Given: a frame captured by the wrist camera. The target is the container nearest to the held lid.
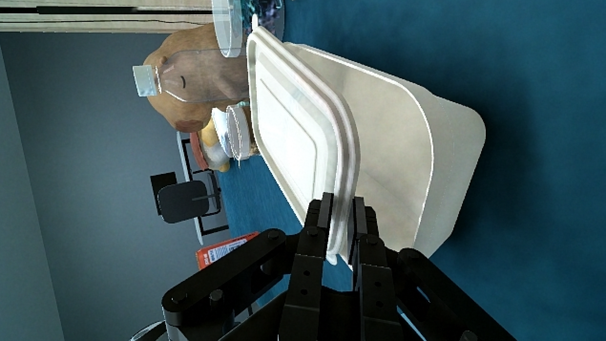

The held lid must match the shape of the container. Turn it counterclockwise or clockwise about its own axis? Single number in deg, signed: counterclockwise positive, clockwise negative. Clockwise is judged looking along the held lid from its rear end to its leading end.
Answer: 10.2
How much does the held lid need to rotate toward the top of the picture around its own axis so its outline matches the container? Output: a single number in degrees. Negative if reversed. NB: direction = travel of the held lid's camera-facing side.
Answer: 10.2
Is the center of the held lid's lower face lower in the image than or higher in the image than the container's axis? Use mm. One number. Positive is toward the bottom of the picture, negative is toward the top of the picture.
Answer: -20.9
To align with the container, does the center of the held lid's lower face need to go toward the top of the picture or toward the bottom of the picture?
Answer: down
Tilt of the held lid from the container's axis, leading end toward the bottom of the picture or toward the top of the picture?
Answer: up
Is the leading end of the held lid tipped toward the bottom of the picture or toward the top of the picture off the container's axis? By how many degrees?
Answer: 2.6° up
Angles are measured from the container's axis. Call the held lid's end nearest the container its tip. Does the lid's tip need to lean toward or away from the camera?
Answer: It needs to lean away from the camera.
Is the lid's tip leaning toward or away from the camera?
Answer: It's leaning toward the camera.
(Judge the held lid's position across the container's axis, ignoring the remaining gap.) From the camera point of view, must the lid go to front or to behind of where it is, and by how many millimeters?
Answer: To front, 38.6 mm
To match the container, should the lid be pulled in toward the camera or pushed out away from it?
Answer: Pulled in
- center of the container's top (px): [323, 153]
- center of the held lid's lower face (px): [291, 131]
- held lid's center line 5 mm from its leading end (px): [285, 132]
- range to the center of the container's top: 22.1 cm
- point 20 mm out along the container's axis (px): [297, 158]
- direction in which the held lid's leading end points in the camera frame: [0.91, -0.24, 0.34]
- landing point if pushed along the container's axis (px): [297, 130]
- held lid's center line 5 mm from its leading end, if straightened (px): [285, 132]
